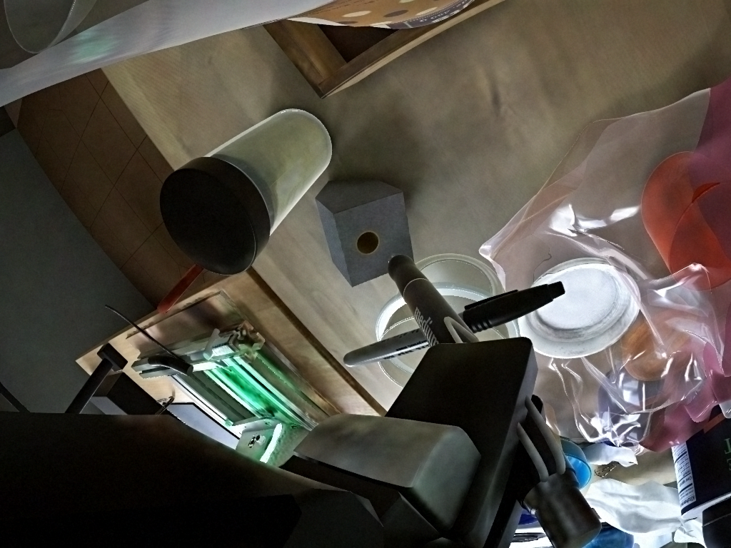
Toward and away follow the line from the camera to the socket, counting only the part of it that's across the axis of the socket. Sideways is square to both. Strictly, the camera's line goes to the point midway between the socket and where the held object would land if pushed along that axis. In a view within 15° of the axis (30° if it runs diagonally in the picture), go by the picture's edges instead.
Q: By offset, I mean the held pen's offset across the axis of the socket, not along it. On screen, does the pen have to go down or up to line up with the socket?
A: Down

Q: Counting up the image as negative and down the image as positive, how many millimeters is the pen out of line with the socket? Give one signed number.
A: -3 mm

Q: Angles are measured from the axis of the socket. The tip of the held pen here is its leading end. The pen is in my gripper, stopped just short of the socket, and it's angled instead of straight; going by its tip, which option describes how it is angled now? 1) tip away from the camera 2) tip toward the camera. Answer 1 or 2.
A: 1

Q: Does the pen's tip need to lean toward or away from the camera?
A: It needs to lean toward the camera.

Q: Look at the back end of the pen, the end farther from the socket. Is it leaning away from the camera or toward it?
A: Toward it
